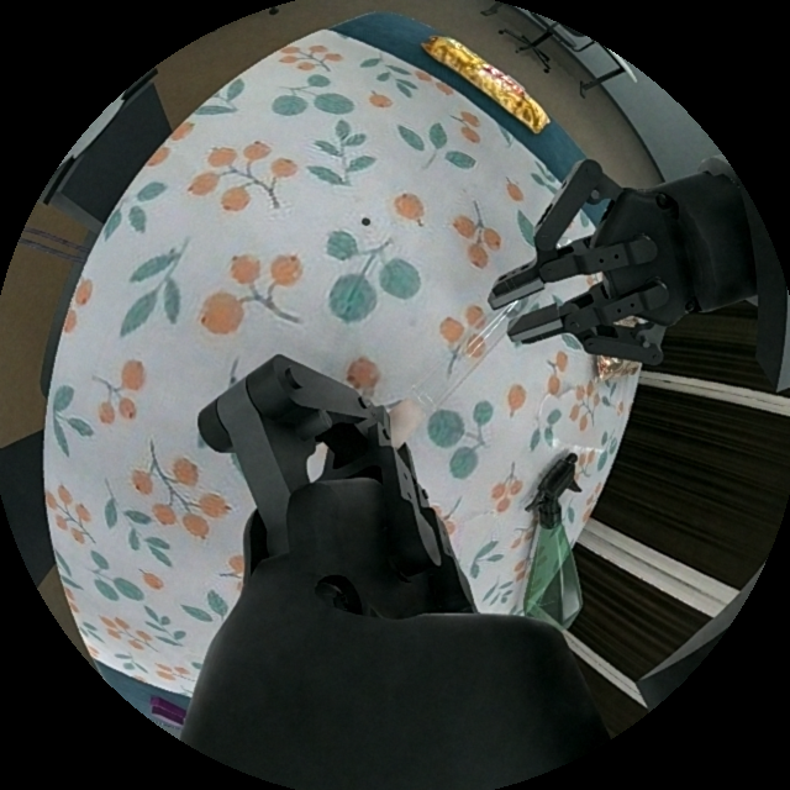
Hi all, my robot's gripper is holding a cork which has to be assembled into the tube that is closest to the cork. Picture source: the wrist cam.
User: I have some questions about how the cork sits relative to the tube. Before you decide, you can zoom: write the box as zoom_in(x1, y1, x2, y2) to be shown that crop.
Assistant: zoom_in(360, 370, 490, 500)
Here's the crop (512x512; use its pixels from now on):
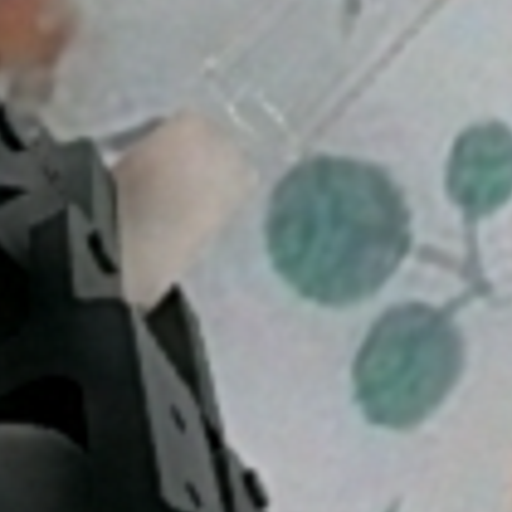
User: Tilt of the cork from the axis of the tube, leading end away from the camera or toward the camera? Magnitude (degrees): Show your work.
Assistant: If it were straight, the cork would be seen about 79° from end-on
It's seen about 72° from end-on
Its tail end leans 79 - 72 = 7° toward the camera, so its leading end points away from the camera
Answer: Away, 7°
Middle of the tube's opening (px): (248, 114)
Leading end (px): (219, 147)
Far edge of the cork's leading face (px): (207, 158)
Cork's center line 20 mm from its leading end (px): (122, 242)
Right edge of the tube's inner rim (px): (292, 156)
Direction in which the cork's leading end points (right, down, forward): [0.70, -0.66, 0.28]
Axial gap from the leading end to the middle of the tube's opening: 5.8 mm
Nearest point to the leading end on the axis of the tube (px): (221, 143)
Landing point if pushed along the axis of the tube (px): (246, 119)
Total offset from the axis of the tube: 3.2 mm
